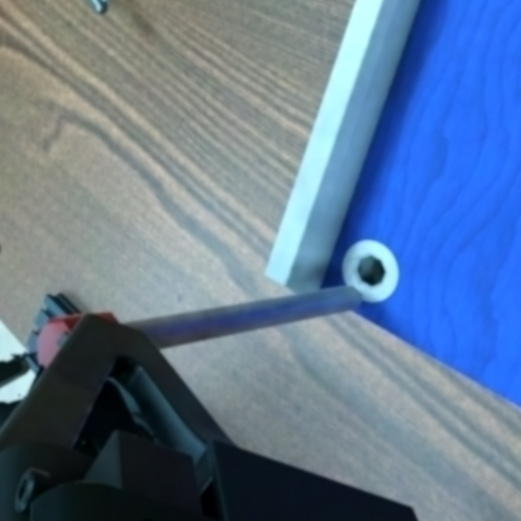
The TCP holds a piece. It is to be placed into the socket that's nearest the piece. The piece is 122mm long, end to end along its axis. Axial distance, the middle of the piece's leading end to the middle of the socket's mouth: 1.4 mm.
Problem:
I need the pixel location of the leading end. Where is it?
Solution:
(358, 296)
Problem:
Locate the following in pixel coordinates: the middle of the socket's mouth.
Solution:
(369, 271)
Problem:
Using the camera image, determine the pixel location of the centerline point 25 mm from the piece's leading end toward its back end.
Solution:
(313, 304)
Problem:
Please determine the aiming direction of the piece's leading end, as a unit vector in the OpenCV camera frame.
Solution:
[0.71, 0.05, 0.70]
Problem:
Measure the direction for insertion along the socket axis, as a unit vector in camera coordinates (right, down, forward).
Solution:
[0.72, 0.06, 0.69]
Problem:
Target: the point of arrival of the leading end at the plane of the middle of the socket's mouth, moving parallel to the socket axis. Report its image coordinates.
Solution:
(360, 295)
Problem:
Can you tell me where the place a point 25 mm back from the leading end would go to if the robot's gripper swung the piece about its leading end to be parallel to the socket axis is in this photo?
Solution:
(312, 303)
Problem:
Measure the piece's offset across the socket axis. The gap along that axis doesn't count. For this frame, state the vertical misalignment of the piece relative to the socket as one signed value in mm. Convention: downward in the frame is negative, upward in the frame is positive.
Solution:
-6.9 mm
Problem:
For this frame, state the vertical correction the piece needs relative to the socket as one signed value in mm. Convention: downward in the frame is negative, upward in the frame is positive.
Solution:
+6.9 mm
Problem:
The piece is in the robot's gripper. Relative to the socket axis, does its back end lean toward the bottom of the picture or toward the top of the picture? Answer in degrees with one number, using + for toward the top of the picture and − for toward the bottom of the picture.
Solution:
-1
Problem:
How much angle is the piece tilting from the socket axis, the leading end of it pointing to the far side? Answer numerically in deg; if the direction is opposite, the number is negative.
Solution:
1
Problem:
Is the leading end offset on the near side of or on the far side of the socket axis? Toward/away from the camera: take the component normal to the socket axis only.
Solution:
far side
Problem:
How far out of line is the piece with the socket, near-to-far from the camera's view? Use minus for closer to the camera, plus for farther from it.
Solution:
+4.4 mm
